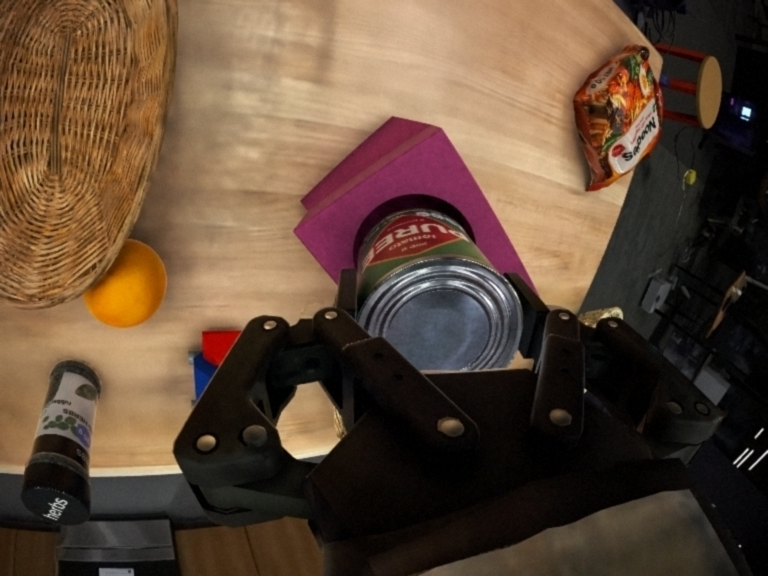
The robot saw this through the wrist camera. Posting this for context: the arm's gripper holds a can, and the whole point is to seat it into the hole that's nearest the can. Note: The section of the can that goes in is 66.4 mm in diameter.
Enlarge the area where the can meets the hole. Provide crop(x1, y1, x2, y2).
crop(320, 150, 550, 380)
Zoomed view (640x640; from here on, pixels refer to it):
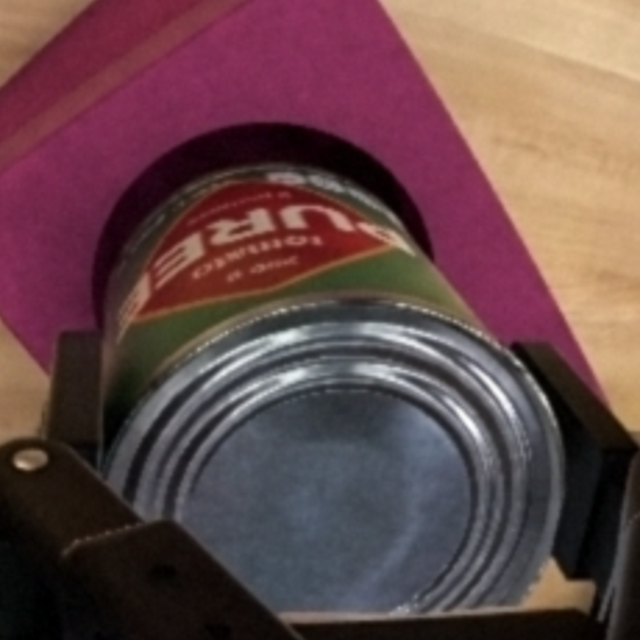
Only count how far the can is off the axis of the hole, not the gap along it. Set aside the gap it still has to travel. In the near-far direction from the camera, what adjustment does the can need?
Move it nearer the camera.
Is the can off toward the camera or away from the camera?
away from the camera
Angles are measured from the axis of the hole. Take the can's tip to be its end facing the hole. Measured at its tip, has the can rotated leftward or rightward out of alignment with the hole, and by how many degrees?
Leftward, 4°
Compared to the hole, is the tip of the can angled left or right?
Left.
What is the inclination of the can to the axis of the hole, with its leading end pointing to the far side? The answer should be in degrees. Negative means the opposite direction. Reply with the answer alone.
1
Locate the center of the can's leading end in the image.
(268, 322)
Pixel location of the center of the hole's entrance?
(265, 292)
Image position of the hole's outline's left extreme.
(95, 322)
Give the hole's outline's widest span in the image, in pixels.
344
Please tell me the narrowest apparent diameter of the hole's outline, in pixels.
318
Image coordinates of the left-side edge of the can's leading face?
(106, 354)
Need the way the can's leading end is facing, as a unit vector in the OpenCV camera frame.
[-0.05, -0.42, 0.91]
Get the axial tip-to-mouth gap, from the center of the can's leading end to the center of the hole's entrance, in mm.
3
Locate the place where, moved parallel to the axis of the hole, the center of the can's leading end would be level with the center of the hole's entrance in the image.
(267, 317)
